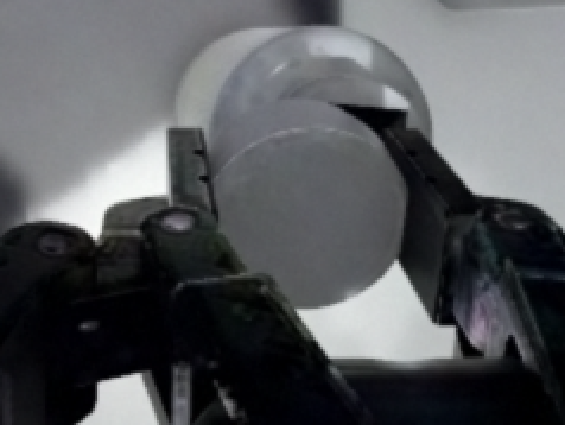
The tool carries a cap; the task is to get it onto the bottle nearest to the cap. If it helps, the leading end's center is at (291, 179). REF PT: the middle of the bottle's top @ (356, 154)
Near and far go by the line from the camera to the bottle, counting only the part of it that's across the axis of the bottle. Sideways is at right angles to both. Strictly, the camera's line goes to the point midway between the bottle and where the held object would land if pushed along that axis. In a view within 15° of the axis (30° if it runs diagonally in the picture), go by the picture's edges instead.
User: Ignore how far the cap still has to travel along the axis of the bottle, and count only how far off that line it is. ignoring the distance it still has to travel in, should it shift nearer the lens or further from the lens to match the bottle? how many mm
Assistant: further from the lens, 12.6 mm

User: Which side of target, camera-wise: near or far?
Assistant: Near.

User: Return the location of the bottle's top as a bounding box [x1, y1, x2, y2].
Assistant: [283, 79, 428, 228]

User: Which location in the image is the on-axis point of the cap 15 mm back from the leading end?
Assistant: (304, 219)

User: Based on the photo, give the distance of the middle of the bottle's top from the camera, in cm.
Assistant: 18.4 cm

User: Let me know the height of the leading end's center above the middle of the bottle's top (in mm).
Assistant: 6.7 mm

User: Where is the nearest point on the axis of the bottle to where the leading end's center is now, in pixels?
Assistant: (367, 158)

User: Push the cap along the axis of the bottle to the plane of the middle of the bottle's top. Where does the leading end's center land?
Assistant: (282, 174)
